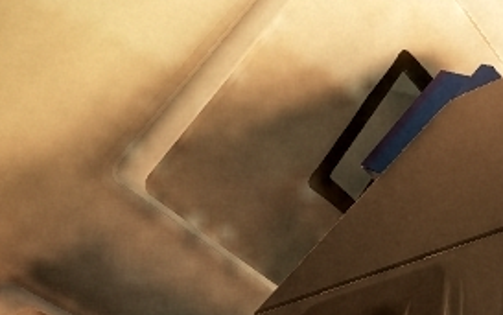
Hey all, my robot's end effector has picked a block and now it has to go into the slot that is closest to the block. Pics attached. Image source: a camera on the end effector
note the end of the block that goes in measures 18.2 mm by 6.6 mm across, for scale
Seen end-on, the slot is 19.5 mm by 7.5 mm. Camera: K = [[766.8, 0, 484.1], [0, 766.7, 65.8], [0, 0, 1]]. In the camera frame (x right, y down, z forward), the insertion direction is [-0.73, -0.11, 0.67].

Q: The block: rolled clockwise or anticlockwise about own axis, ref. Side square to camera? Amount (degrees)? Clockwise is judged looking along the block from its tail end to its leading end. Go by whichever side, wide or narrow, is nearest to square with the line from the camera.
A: Clockwise, 25 degrees
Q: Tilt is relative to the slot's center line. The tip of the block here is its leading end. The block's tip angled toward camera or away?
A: away
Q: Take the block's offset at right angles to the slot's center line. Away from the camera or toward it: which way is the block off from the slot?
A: away
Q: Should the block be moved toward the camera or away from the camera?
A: toward the camera
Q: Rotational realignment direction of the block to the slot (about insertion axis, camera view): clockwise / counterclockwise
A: counterclockwise
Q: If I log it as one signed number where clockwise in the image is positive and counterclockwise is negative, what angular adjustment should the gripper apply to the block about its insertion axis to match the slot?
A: -3°
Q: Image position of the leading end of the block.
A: [415, 130]
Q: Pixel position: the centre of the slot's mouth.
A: [382, 135]
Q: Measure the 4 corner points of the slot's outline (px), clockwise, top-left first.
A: [404, 68], [430, 98], [359, 204], [328, 176]
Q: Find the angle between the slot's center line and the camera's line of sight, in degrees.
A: 41 degrees
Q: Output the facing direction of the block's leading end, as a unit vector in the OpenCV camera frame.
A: [-0.62, -0.12, 0.78]
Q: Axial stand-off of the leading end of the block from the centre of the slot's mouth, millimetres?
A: 4.6 mm
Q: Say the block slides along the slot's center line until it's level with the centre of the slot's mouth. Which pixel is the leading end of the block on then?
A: [394, 125]
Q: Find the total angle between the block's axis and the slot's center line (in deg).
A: 9 degrees
